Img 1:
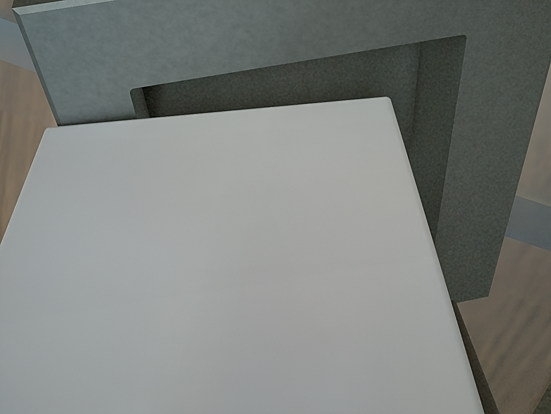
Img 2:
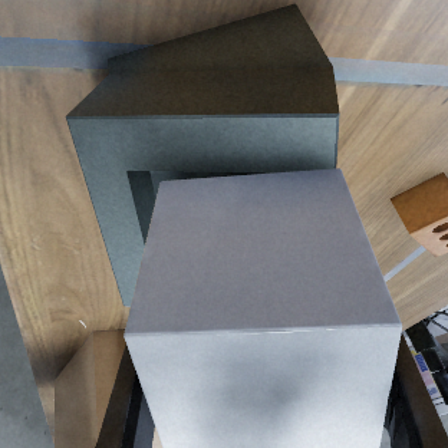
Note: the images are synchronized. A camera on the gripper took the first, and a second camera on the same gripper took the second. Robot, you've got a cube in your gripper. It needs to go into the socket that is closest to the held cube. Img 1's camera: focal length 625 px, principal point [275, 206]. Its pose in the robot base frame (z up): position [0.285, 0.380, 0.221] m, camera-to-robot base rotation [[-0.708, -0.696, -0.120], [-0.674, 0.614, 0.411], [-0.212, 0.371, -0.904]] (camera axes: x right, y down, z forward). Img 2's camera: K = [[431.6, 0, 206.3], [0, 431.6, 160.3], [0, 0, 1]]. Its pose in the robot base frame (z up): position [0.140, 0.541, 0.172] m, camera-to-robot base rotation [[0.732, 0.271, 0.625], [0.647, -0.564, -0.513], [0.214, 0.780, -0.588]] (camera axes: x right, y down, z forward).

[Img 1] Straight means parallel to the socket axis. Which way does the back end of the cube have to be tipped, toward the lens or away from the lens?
Away from the lens

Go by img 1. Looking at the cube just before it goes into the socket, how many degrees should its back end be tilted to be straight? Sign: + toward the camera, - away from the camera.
-2°

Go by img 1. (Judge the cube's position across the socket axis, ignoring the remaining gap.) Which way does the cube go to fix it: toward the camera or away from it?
Toward the camera, 2 mm.

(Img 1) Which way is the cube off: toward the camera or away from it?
Away from the camera, 2 mm.

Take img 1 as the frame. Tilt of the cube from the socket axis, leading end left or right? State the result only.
Right

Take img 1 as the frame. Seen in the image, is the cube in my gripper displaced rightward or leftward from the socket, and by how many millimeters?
Leftward, 18 mm

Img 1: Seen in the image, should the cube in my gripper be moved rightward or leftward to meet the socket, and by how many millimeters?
Rightward, 18 mm
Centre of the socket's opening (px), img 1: [308, 188]
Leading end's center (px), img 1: [237, 231]
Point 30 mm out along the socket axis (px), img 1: [342, 290]
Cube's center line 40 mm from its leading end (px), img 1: [235, 394]
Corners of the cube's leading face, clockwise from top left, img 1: [44, 125], [390, 94], [379, 309], [129, 329]
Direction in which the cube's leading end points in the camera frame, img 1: [-0.03, -0.69, 0.73]
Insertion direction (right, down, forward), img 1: [-0.18, -0.68, 0.71]
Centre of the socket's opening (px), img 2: [214, 236]
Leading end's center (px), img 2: [254, 241]
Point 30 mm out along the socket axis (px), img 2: [200, 292]
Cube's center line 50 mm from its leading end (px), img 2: [261, 355]
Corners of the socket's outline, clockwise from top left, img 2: [126, 170], [293, 173], [294, 296], [154, 285]
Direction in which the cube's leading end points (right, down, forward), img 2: [0.05, -0.54, 0.84]
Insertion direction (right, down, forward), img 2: [0.19, -0.53, 0.83]
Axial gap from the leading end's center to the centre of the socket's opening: 0.006 m
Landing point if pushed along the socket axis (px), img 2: [255, 231]
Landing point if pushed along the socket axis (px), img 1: [234, 214]

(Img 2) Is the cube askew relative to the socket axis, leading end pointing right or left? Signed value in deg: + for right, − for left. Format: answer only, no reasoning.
-8
